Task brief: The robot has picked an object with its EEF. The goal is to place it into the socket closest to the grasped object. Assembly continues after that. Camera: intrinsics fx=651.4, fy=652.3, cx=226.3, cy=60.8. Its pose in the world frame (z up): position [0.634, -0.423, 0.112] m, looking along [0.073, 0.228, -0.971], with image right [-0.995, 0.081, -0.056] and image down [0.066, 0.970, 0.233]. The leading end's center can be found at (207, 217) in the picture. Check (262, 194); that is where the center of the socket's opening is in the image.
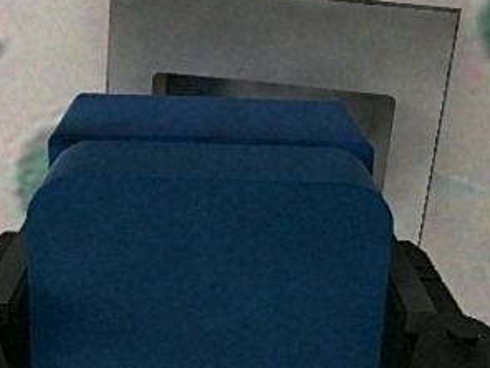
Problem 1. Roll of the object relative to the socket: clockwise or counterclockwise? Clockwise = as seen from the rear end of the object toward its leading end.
Counterclockwise
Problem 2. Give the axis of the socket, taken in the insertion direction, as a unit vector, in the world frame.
[0.00, 0.00, -1.00]
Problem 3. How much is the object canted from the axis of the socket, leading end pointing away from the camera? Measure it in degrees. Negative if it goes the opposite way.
1
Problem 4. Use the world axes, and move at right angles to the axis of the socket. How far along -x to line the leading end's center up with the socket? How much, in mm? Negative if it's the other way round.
13.3
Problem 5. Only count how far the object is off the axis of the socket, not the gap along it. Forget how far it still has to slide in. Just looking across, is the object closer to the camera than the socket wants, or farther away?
closer
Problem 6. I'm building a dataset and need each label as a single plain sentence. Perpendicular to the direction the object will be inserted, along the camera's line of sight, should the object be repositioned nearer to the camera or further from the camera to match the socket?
It should be repositioned further from the camera.
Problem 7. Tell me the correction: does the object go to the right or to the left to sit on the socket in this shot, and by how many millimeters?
To the right, 13.9 millimeters
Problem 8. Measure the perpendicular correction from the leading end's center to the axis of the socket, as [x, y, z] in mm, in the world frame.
[-13.3, 4.4, 0.0]
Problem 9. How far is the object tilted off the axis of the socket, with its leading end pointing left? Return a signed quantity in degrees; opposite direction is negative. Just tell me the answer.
4
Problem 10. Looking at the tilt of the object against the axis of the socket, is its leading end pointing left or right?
Left
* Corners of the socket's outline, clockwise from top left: (153, 70), (398, 95), (364, 310), (139, 284)
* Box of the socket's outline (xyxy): [139, 70, 398, 310]
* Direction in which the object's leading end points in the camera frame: [-0.02, -0.22, 0.97]
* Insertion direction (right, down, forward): [0.06, -0.23, 0.97]
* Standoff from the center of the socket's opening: 21.3 mm
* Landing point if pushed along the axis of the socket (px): (214, 182)
